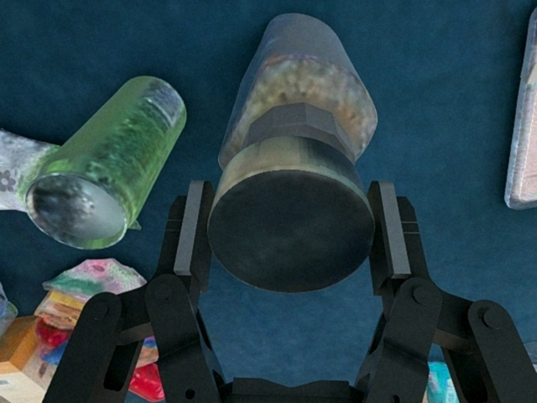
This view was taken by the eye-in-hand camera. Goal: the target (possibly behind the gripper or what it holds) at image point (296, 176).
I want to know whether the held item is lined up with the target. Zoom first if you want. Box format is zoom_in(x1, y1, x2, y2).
zoom_in(130, 30, 380, 280)
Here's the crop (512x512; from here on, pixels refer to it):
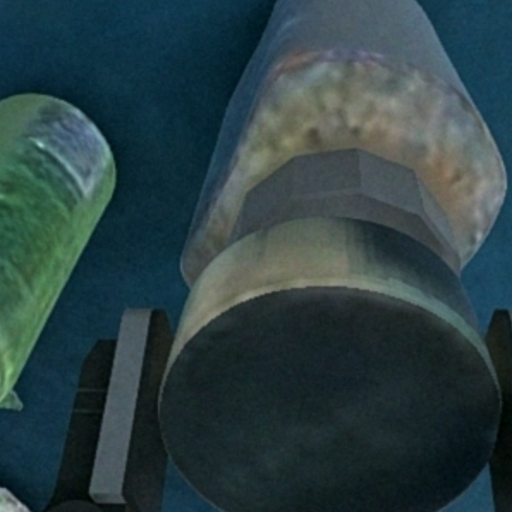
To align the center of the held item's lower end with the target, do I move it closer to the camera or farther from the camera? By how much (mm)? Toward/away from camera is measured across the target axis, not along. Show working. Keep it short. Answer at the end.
Leading end at (326, 351), target at (340, 299)
Gap along the axis ≈ 19.5 mm
Pushed straight on, it lands at (325, 298)
Its miss has a component of 1.4 px closer to the camera
Scale that way ≈ 3.7 px/mm
Offset = 1.4 / 3.7 = 0.4 mm
So: 0.4 mm farther
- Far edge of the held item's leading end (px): (330, 458)
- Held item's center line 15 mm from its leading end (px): (327, 398)
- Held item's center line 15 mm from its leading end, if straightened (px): (327, 399)
